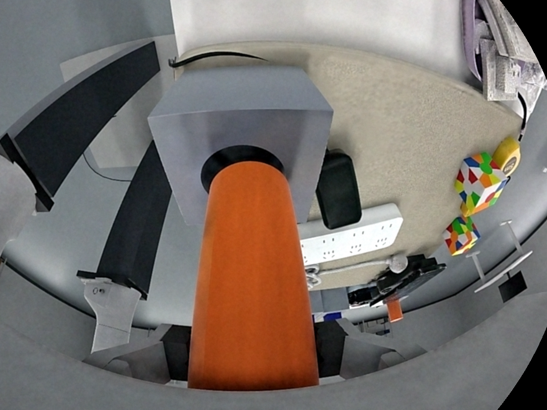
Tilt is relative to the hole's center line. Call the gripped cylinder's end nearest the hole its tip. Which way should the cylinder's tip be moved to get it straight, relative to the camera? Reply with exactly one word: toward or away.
toward
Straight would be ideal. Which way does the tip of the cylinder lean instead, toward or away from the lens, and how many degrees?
Away from the lens, 4°
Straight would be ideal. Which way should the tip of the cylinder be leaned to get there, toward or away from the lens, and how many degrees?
Toward the lens, 4°
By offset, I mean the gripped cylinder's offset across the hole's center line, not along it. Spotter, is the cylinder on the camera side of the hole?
No
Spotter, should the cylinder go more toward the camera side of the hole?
Yes
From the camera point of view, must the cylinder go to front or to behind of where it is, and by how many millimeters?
To front, 4.2 mm
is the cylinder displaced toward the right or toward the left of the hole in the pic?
toward the right
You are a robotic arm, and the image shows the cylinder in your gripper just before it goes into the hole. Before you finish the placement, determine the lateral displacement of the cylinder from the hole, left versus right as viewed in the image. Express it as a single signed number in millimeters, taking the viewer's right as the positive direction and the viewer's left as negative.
+3.7 mm
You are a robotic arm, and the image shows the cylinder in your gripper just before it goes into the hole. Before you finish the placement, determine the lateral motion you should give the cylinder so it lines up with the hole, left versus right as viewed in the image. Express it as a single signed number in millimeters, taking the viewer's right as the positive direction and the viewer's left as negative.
-3.7 mm
